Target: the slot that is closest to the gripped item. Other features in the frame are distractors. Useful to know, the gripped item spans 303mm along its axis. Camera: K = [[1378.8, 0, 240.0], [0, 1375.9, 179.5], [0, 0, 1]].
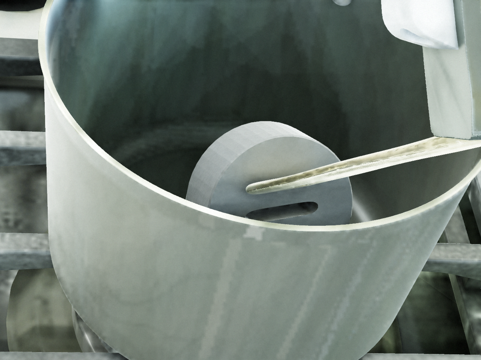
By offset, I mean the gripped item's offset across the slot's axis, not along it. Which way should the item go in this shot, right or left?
It should go right.
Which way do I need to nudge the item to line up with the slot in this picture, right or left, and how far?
Right, 3 mm
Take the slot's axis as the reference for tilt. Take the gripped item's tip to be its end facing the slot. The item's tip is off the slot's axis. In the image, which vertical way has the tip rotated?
Down
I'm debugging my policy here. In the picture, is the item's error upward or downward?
Upward
